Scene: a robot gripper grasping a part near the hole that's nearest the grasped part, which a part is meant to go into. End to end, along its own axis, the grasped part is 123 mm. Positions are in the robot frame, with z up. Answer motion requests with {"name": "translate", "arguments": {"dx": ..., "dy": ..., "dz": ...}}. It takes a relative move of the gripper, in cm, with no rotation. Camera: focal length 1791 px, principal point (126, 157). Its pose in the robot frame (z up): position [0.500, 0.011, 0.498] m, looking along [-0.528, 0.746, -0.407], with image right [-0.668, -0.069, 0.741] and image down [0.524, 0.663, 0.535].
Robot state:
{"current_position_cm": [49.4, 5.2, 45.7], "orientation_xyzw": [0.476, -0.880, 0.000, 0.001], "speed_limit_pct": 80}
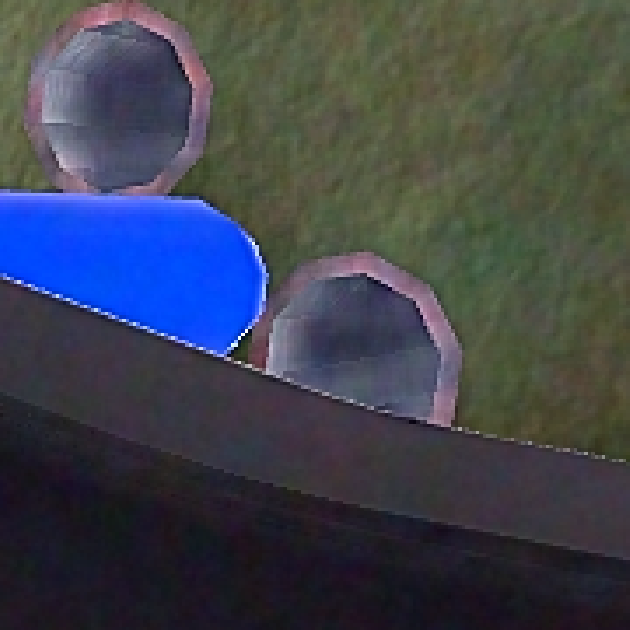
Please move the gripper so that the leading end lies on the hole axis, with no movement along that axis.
{"name": "translate", "arguments": {"dx": 0.1, "dy": 0.1, "dz": 0.5}}
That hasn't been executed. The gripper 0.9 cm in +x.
{"name": "translate", "arguments": {"dx": 0.9, "dy": 0.0, "dz": 0.0}}
